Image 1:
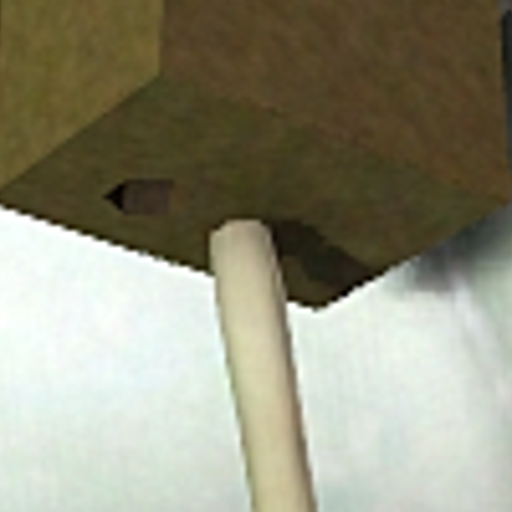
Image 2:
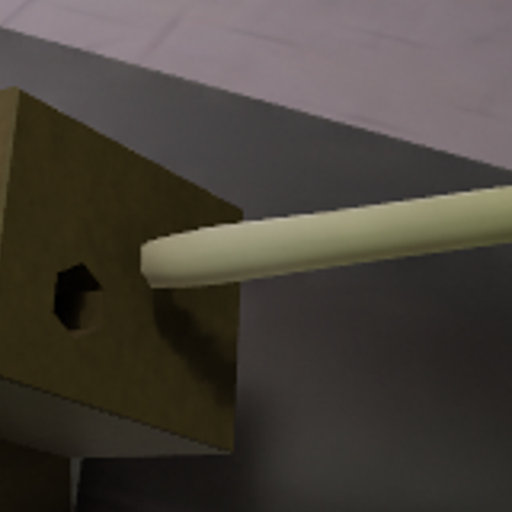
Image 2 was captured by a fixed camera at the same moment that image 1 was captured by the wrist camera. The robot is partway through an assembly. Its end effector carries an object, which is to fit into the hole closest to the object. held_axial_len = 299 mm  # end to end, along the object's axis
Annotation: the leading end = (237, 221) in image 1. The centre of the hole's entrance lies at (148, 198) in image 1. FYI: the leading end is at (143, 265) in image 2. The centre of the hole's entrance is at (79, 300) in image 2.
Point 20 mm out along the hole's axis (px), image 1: (142, 376)
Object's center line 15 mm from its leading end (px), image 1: (259, 356)
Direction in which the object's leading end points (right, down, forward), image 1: [-0.21, -0.85, 0.48]
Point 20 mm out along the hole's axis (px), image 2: (226, 280)
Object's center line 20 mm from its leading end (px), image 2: (304, 242)
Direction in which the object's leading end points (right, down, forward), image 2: [-0.84, 0.20, 0.51]
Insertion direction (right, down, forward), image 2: [-0.74, 0.22, 0.64]
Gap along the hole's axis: 3 mm
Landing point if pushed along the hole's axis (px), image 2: (123, 268)
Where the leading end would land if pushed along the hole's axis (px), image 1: (238, 195)

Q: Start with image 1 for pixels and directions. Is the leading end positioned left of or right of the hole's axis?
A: Right

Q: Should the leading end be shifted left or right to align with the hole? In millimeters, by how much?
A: 9 mm left

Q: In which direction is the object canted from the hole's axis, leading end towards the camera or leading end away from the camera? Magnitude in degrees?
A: 3° towards

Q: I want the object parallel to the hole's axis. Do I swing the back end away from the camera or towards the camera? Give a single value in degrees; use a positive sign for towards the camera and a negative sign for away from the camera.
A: 3
